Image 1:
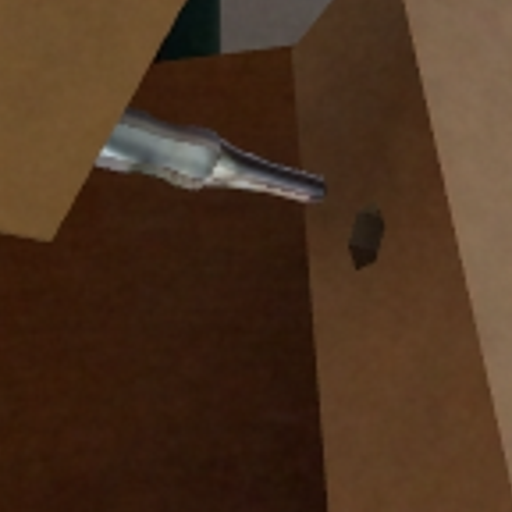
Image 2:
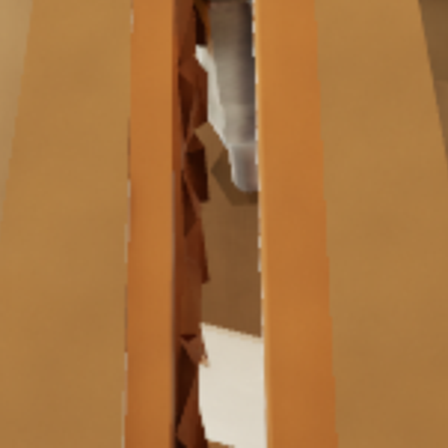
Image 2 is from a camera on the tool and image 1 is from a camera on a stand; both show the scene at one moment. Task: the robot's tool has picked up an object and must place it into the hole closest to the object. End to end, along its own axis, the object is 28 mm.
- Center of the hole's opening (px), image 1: (366, 235)
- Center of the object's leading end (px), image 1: (321, 191)
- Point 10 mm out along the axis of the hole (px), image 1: (262, 212)
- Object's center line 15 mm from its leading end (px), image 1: (147, 145)
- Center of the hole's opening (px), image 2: (251, 169)
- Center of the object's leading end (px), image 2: (249, 178)
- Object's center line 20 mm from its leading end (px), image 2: (235, 41)
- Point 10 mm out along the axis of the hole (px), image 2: (236, 112)
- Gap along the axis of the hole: 6.0 mm
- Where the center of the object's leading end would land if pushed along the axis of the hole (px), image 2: (258, 210)
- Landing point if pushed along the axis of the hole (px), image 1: (381, 206)
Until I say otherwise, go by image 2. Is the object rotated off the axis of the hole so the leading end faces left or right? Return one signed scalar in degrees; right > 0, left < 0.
-4
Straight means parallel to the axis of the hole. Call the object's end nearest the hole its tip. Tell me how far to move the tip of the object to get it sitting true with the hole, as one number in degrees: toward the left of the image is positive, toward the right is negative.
-4°
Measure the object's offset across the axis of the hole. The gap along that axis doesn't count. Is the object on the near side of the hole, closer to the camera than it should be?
Yes
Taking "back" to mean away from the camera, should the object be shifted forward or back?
back
